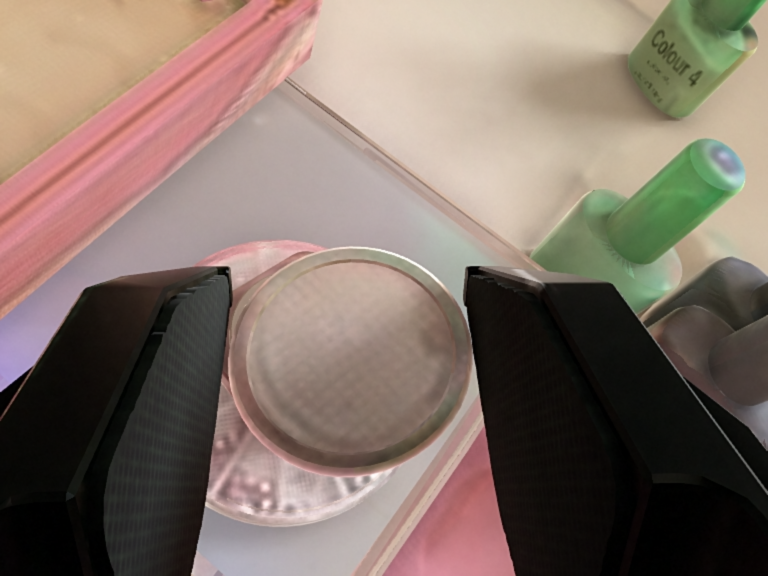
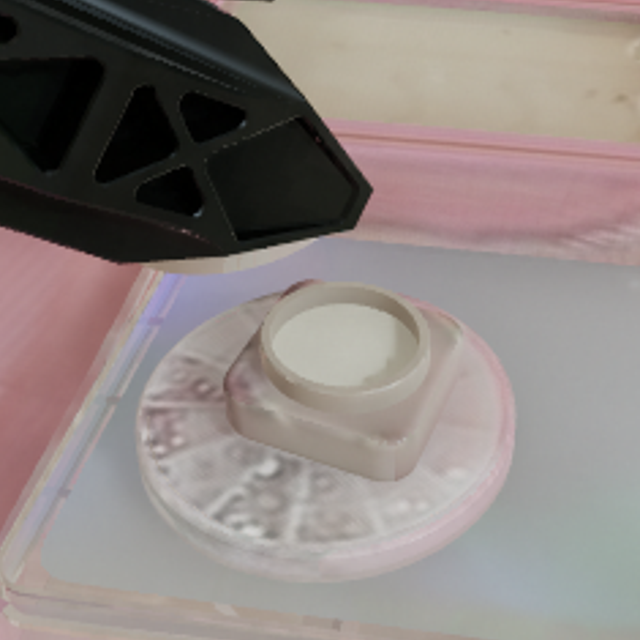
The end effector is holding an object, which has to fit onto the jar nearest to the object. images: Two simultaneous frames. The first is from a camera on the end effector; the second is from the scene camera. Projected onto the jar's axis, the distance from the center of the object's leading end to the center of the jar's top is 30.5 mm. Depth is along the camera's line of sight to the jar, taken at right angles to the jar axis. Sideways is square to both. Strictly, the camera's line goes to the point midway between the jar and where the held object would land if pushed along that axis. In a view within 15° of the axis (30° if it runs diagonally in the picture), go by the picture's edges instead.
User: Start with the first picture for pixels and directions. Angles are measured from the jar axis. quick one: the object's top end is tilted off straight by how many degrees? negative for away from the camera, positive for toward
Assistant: +9.4°

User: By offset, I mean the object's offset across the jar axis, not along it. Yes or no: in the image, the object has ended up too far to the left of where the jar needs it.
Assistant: No

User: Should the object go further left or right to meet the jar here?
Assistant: left
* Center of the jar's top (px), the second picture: x=345, y=333
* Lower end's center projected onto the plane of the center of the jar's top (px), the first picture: x=315, y=422
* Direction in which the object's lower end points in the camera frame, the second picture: [0.16, 0.87, 0.46]
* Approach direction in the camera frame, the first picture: [-0.25, 0.42, 0.87]
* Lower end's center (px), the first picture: x=351, y=364
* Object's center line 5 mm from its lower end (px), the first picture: x=352, y=355
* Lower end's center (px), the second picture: x=232, y=210
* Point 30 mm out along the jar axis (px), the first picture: x=332, y=251
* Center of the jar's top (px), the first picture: x=302, y=328

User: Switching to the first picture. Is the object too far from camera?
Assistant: No
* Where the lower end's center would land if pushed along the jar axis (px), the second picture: x=245, y=382
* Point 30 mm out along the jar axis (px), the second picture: x=343, y=168

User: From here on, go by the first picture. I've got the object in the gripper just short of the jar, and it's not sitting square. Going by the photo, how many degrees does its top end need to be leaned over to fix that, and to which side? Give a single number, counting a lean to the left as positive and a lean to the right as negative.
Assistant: -7.2°

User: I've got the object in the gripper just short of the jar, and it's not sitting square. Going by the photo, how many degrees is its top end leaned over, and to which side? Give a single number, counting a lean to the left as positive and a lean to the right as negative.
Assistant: 7.2°

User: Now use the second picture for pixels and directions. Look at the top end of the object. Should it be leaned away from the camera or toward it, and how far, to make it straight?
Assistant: Toward the camera, 7.4 degrees

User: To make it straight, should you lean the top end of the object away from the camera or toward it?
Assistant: toward

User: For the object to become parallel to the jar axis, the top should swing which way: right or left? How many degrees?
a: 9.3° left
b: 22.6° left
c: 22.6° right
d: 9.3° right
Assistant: d

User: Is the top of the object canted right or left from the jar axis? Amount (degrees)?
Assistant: Left, 9.3°
